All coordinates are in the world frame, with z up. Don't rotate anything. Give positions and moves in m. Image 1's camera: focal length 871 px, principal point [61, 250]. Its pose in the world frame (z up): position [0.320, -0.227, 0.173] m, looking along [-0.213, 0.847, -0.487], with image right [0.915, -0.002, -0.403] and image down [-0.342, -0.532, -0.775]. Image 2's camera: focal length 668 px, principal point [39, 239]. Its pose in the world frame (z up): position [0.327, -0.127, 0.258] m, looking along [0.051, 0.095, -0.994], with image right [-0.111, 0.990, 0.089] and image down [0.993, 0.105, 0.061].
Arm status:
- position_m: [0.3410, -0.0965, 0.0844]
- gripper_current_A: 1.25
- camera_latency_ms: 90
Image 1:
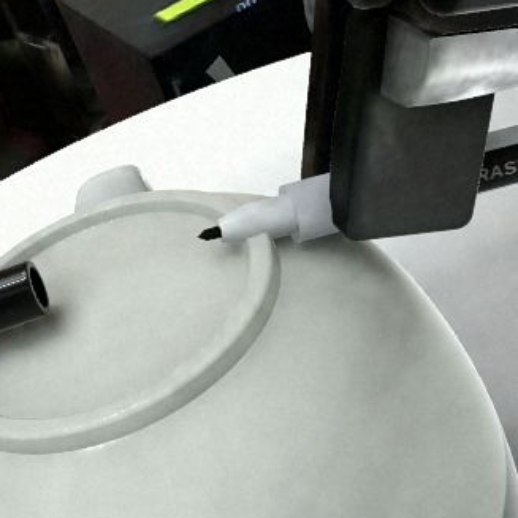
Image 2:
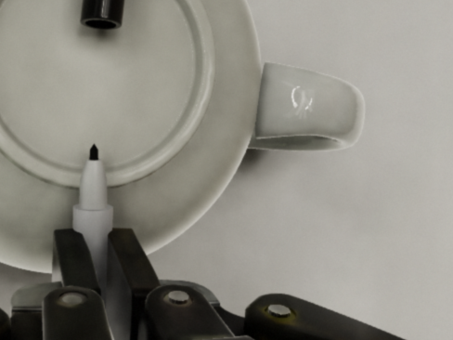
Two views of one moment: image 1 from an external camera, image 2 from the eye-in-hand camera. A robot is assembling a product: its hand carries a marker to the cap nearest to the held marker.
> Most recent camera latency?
90 ms
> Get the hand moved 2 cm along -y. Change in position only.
[0.0000, -0.0200, 0.0000]
